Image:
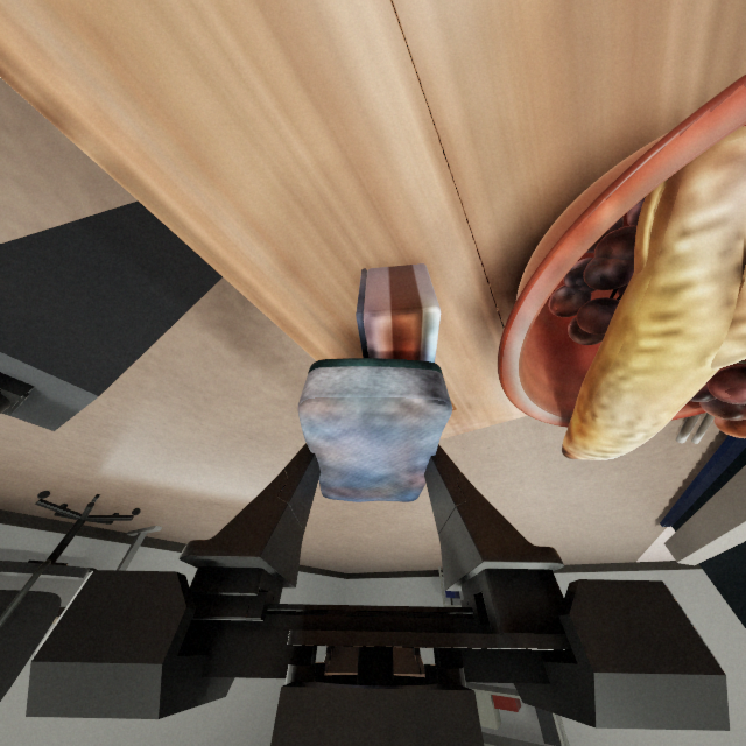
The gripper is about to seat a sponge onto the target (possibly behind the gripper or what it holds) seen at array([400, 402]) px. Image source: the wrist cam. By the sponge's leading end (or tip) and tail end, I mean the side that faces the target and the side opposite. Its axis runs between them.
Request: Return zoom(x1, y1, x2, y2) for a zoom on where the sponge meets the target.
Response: zoom(110, 180, 440, 510)
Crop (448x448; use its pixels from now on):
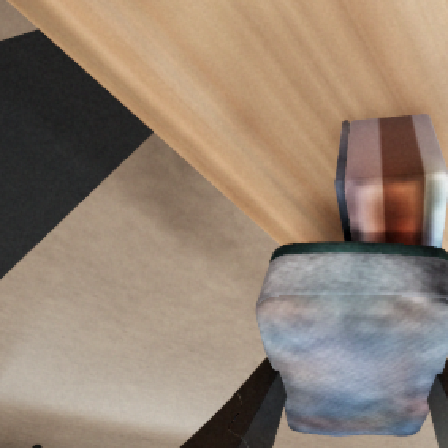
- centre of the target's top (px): (395, 302)
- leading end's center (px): (357, 331)
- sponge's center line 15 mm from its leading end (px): (357, 360)
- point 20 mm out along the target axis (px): (397, 338)
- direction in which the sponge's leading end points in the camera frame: [0.01, -0.67, 0.74]
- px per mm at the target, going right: 2.1
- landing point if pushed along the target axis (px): (358, 305)
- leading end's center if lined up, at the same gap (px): (397, 327)

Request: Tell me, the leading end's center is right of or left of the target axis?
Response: left

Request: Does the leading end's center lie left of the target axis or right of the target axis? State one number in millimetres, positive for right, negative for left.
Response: -18

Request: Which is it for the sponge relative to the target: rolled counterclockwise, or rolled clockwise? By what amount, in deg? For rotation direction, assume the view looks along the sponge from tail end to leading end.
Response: 7 deg clockwise

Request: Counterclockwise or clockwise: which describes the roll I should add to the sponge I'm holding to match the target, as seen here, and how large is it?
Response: Counterclockwise, 7°.

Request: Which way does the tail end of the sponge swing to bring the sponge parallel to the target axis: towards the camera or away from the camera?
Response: away

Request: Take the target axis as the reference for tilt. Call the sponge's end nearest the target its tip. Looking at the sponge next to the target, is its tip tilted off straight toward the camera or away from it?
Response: Its tip is tilted off away from the camera.

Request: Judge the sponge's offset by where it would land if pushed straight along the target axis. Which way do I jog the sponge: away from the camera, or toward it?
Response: toward

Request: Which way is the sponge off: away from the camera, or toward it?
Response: away
